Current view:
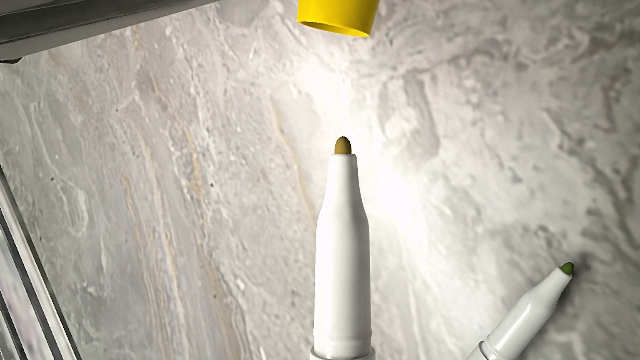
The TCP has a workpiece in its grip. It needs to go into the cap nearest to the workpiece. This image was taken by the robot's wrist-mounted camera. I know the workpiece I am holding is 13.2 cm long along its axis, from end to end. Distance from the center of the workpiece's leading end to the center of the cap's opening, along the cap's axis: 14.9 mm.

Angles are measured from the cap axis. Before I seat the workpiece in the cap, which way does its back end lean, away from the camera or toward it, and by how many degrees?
Toward the camera, by 5 degrees.
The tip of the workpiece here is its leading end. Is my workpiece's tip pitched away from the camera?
Yes.
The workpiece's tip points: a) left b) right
a
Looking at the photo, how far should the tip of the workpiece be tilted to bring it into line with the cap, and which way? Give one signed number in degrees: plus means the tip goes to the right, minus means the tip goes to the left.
11°
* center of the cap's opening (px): (333, 29)
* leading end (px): (343, 135)
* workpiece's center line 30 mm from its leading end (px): (342, 334)
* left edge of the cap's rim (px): (300, 22)
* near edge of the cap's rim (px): (333, 25)
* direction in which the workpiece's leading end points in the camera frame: [0.00, -1.00, -0.06]
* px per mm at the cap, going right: 6.9
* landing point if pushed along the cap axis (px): (363, 35)
